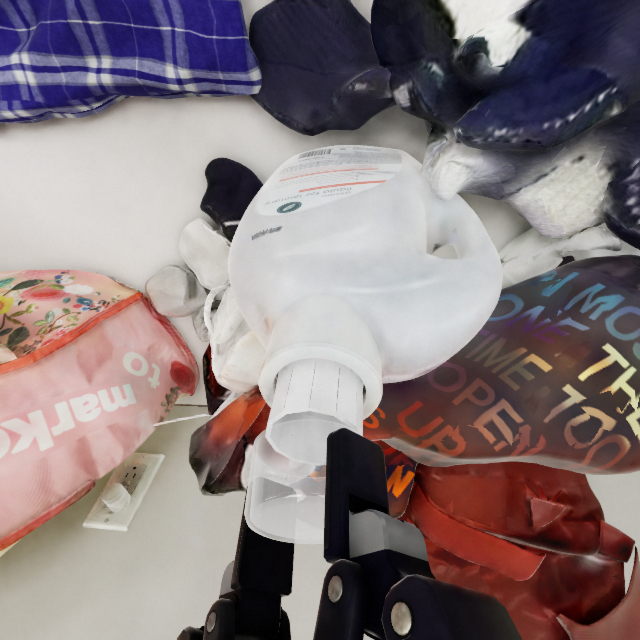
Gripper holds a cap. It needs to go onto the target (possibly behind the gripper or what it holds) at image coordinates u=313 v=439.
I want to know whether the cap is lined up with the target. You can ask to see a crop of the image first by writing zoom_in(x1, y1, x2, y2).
zoom_in(230, 350, 410, 530)
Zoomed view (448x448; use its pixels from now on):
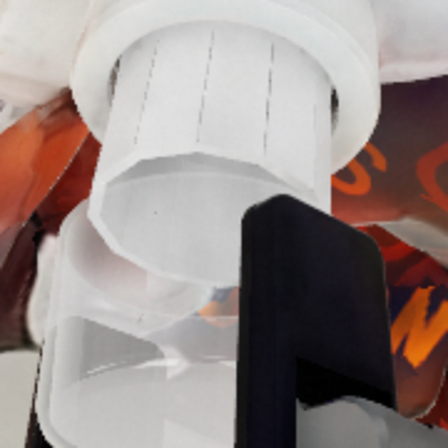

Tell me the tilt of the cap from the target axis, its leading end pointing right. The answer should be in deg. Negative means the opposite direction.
-5

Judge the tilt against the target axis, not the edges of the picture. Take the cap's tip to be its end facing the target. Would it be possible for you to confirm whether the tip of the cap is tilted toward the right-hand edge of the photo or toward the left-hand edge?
It is tilted toward the left-hand edge.

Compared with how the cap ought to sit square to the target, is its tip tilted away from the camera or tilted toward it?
Toward it

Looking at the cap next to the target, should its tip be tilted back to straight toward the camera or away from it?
Its tip should be tilted back away from the camera.

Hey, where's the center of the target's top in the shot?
(207, 222)

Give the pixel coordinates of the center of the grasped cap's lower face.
(203, 252)

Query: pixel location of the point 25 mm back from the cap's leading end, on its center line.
(196, 423)

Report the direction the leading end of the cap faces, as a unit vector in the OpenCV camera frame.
[0.02, -0.66, 0.75]

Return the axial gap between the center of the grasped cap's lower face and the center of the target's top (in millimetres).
5.2 mm

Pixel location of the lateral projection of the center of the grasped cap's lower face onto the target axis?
(203, 250)

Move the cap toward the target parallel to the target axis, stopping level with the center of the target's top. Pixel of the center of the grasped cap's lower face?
(207, 224)
